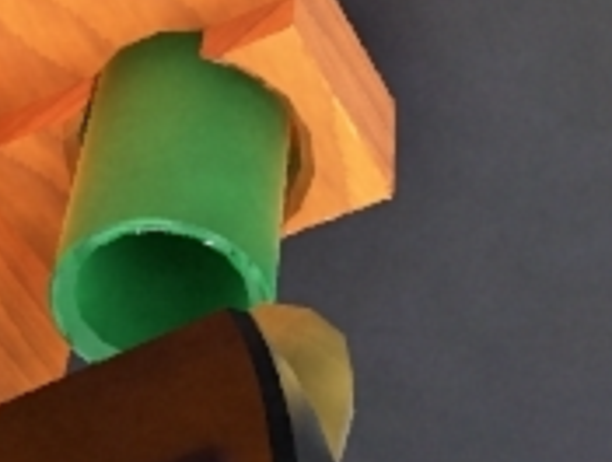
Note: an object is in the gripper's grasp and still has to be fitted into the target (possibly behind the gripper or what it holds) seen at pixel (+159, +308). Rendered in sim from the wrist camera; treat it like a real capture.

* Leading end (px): (291,339)
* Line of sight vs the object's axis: 51°
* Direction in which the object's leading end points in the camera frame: [0.24, -0.72, 0.65]
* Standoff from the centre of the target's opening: 9.0 mm
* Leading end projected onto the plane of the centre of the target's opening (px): (297,259)
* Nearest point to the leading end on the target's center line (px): (146,388)
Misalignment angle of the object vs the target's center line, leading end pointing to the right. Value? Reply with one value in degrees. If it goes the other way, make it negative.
10
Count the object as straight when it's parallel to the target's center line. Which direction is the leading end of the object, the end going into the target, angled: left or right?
right
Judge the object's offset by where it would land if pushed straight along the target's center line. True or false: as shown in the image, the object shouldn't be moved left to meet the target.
False
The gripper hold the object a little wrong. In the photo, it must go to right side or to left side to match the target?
Left side
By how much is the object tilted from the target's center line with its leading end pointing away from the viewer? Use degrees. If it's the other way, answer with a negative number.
-8
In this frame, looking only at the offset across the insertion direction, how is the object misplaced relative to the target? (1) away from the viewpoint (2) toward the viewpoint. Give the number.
2
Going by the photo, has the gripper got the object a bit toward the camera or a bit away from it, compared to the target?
A bit toward the camera, 6.9 mm.
